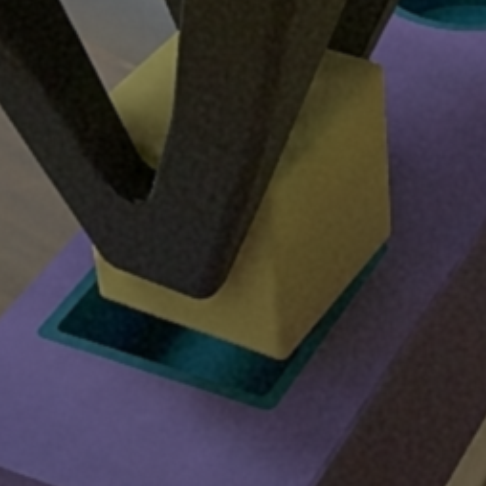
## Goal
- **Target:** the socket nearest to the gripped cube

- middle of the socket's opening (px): (216, 288)
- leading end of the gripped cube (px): (248, 266)
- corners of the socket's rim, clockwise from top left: (174, 191), (372, 249), (265, 398), (53, 329)
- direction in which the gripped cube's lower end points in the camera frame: [0.02, 0.82, 0.57]
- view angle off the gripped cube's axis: 50 degrees
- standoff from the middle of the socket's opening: 4 mm
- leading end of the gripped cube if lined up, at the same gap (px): (214, 266)
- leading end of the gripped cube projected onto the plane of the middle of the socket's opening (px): (250, 288)
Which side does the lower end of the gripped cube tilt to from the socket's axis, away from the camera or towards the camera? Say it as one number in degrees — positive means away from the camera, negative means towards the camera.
-1
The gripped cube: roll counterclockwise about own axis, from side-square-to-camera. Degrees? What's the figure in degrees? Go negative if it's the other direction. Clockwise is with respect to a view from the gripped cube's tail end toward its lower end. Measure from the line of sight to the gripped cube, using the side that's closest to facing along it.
-36
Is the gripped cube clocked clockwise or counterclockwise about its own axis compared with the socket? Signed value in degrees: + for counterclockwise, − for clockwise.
-4
